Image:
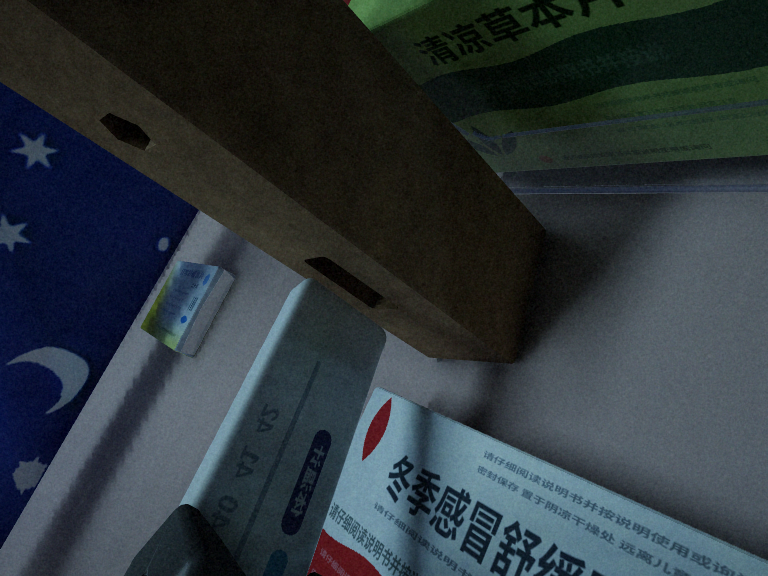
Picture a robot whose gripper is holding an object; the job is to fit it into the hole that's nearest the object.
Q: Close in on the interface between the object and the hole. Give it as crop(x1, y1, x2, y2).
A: crop(90, 146, 520, 576)
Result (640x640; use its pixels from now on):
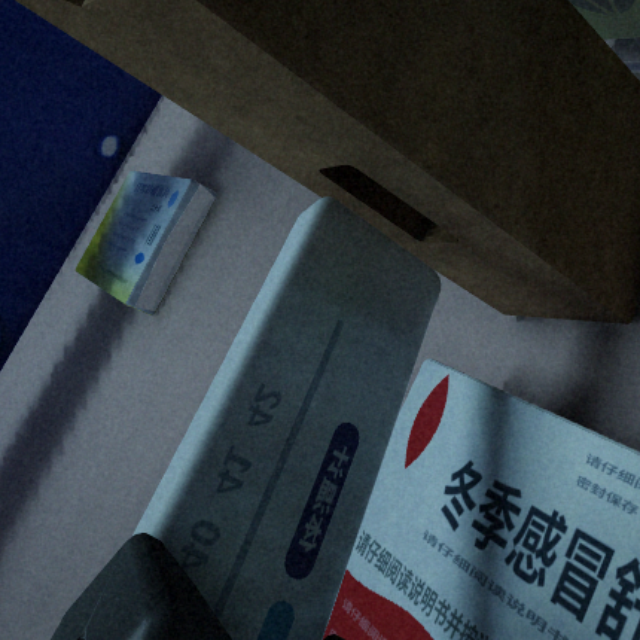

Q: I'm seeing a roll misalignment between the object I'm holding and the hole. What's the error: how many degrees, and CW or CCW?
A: 12° CCW

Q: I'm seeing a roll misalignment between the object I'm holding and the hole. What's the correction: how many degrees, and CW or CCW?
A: 12° CW

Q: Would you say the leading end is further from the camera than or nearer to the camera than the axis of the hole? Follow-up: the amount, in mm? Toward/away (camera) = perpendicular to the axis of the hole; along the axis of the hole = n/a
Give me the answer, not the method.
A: Further, 3.6 mm

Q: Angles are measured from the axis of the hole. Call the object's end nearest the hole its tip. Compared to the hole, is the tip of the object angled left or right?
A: Right.

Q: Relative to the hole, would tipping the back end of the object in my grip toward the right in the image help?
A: Yes

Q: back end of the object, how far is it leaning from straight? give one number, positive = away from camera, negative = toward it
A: -18°
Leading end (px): (375, 242)
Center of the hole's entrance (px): (388, 206)
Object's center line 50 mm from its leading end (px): (266, 499)
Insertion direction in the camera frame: [0.31, -0.89, 0.34]
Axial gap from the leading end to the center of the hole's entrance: 6.2 mm
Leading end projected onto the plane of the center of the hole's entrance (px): (386, 212)
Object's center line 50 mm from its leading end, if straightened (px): (274, 516)
